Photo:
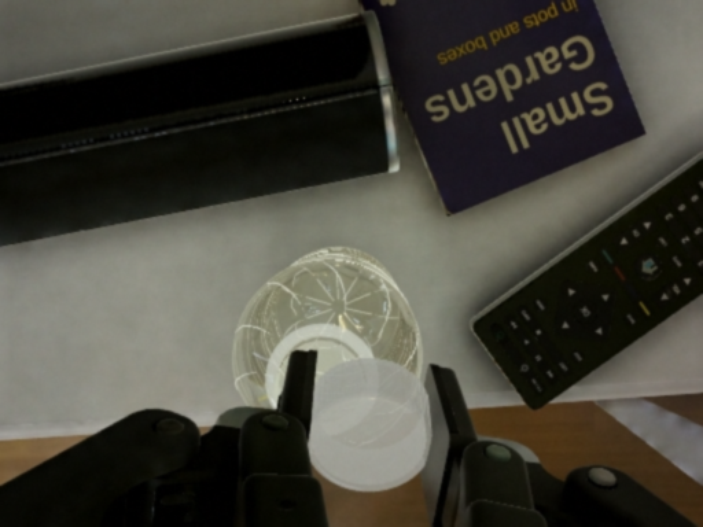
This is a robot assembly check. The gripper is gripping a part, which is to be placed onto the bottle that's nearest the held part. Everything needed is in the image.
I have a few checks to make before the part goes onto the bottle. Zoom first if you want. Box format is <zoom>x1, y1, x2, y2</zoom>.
<zoom>230, 237, 520, 527</zoom>
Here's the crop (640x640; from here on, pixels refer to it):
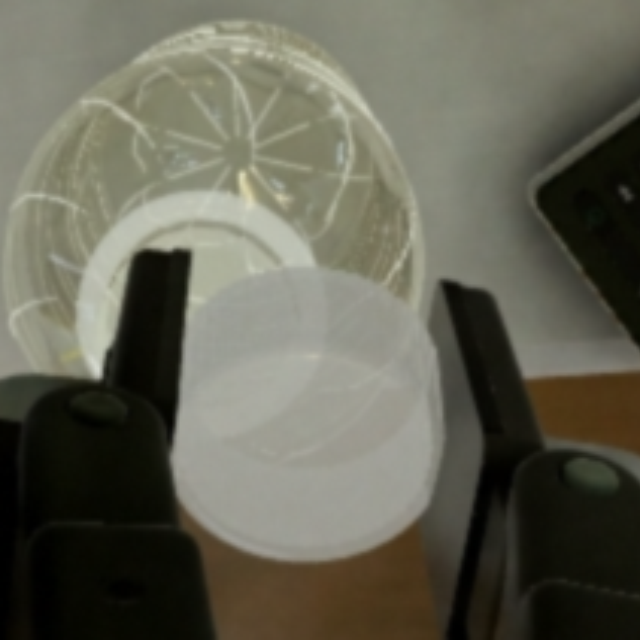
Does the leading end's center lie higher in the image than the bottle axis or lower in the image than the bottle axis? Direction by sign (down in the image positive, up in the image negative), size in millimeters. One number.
-0.3
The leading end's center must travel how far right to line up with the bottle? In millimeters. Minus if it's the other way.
-12.6
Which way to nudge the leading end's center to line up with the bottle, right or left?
Left
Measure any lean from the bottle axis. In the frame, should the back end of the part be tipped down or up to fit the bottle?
up
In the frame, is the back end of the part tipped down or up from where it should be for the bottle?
down
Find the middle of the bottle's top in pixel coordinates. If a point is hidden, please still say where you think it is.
(195, 342)
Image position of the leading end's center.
(304, 376)
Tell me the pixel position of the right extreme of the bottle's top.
(297, 343)
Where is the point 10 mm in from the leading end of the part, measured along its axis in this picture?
(305, 438)
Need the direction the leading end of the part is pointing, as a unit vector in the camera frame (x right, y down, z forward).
[0.01, -0.45, 0.89]
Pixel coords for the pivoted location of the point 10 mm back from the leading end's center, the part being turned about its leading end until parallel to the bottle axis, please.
(305, 402)
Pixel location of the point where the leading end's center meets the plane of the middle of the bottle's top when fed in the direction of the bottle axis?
(302, 340)
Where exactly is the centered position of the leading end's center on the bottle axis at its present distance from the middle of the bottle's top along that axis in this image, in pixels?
(187, 378)
